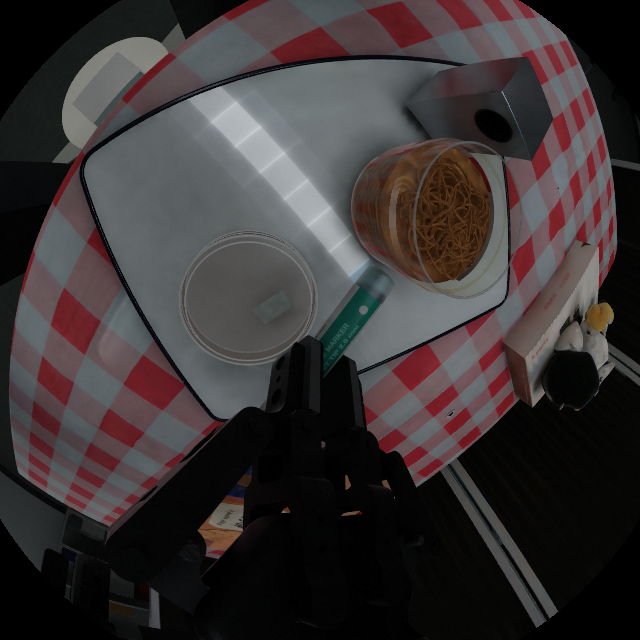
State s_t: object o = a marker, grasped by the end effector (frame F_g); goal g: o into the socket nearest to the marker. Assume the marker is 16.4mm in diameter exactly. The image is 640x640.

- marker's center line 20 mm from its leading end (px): (357, 307)
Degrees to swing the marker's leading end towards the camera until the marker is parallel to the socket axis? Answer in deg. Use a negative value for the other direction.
4
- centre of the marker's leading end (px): (383, 273)
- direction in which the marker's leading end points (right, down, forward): [0.60, -0.79, -0.15]
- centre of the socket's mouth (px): (493, 126)
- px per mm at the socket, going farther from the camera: 1.2
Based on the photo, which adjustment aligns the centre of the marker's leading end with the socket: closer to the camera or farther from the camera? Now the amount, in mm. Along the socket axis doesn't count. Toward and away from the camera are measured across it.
9.8 mm closer
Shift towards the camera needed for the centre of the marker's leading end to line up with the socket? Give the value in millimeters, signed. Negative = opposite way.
9.8
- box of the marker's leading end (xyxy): [370, 263, 396, 283]
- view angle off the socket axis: 46°
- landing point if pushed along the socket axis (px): (486, 134)
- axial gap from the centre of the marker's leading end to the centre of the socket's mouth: 100.5 mm
